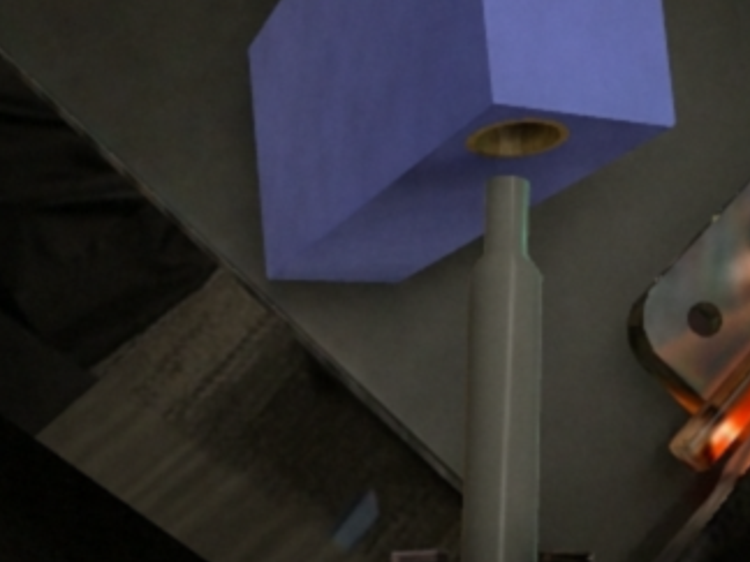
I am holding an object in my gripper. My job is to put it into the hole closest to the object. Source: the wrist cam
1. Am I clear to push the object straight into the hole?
No. Swing the object's rear end 7 degrees right and 2 degrees to the far side, pivoting on its leading end. Shift the object 2 mm right and 4 mm to the near side. Then guide it straight in.
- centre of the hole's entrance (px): (517,139)
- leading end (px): (507,183)
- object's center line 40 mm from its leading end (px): (500,473)
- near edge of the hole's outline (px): (516,123)
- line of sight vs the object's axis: 70 degrees
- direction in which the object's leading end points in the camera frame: [0.03, -0.99, 0.10]
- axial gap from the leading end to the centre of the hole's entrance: 5 mm
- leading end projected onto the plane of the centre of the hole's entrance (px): (504,150)
